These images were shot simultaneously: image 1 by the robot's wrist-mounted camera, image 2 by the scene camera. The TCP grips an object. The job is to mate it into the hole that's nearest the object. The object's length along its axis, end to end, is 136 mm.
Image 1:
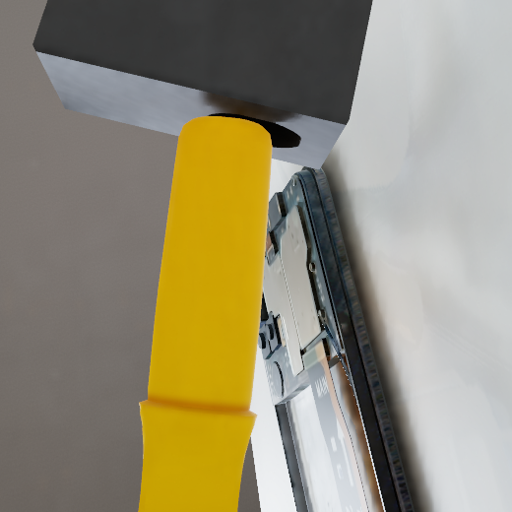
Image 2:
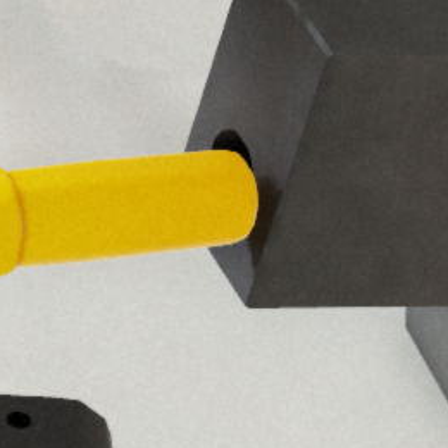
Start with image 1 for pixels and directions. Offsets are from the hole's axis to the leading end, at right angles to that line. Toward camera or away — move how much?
7.3 mm away from the camera.
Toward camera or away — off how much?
7.3 mm toward the camera.
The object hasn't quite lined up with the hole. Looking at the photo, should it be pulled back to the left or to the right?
It should be pulled back to the right.
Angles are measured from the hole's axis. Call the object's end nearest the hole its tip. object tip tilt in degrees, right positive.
-7.9
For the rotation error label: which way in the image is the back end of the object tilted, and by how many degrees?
Right, 7.9°
